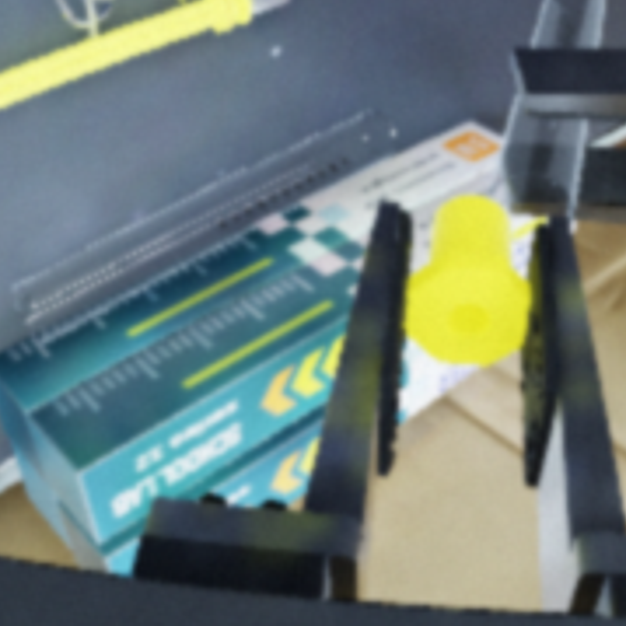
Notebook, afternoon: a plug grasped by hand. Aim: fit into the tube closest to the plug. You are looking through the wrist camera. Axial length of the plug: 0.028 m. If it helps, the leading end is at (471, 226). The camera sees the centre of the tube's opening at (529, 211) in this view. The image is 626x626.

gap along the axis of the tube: 9.4 mm
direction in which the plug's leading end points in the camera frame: [-0.02, -0.64, 0.77]
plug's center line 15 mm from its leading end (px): (469, 273)
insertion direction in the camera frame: [0.12, -0.58, 0.81]
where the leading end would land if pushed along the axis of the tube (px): (478, 201)

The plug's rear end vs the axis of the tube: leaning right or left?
right
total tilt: 9 degrees
